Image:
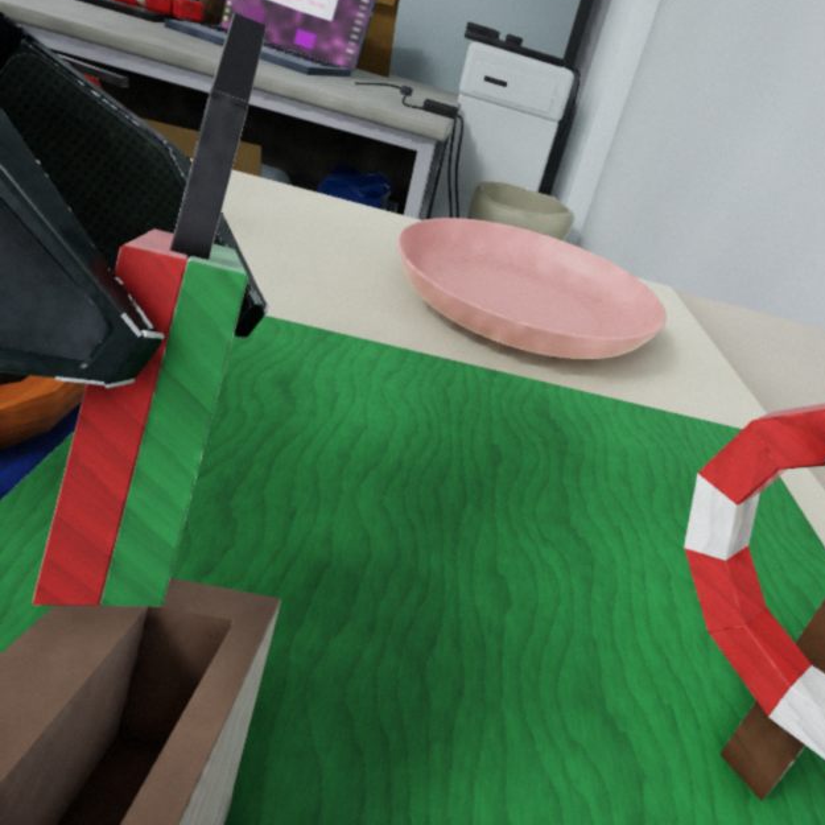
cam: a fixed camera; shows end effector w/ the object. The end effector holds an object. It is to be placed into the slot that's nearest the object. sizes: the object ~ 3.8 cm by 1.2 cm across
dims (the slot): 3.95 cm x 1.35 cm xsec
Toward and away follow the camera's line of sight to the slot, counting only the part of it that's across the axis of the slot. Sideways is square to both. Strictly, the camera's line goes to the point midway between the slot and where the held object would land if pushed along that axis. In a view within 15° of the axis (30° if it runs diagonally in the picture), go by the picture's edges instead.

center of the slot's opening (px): [134, 696]
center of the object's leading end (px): [121, 524]
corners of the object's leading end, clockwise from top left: [93, 464], [178, 473], [162, 608], [30, 606]
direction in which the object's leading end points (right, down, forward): [-0.27, 0.96, 0.05]
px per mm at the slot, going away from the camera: 5.5
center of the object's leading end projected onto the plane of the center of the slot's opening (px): [87, 670]
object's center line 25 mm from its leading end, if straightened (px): [165, 343]

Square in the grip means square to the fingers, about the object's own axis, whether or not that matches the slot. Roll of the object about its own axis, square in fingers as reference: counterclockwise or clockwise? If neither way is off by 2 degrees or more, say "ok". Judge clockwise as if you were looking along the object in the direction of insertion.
counterclockwise

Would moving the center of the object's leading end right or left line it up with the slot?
right

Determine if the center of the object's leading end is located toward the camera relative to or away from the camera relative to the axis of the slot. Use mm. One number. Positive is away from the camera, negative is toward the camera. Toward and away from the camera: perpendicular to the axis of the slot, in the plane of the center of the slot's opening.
+5.5

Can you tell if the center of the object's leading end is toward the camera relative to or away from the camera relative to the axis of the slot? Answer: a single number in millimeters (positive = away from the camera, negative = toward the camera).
+5.5

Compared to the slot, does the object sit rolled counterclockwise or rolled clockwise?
counterclockwise

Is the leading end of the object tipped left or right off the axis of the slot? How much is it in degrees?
left, 0.7 degrees
